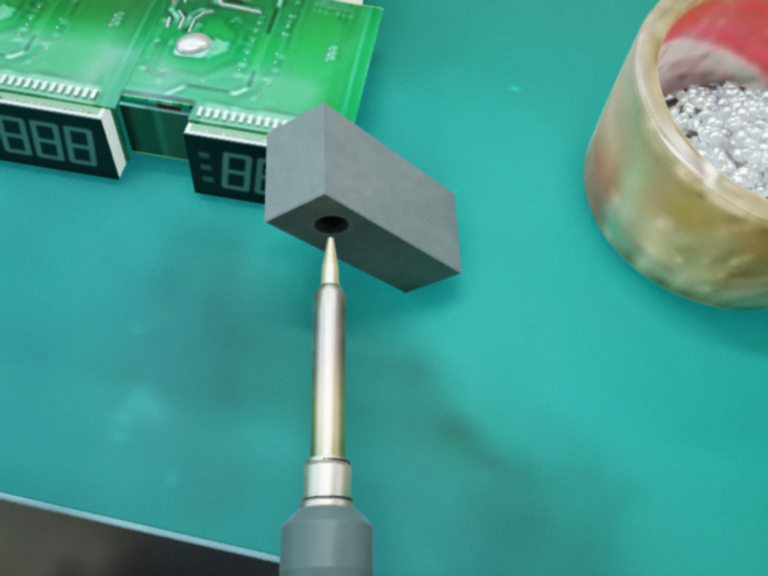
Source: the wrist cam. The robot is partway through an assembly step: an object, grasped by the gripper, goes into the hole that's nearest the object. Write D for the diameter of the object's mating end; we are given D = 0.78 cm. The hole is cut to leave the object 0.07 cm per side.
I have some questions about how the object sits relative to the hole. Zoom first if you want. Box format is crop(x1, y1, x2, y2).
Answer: crop(250, 190, 400, 340)
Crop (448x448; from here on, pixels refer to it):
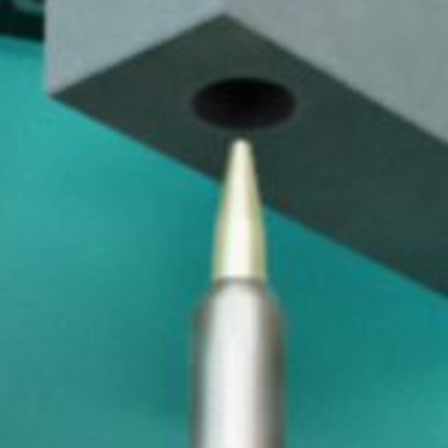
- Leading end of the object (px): [240, 140]
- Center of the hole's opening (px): [243, 104]
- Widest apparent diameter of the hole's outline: 106 px
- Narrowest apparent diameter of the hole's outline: 52 px
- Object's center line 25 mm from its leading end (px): [237, 417]
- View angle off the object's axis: 61°
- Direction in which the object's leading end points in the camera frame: [-0.02, -0.90, 0.43]
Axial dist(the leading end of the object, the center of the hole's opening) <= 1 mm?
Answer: No
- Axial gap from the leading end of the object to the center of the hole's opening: 6.2 mm
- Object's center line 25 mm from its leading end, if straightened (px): [243, 418]
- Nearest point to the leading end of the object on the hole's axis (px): [244, 168]
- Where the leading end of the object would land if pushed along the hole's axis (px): [239, 75]
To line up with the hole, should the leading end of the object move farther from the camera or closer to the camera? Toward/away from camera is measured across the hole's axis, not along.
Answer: Farther
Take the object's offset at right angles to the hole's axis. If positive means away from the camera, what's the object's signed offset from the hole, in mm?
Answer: -4.9 mm
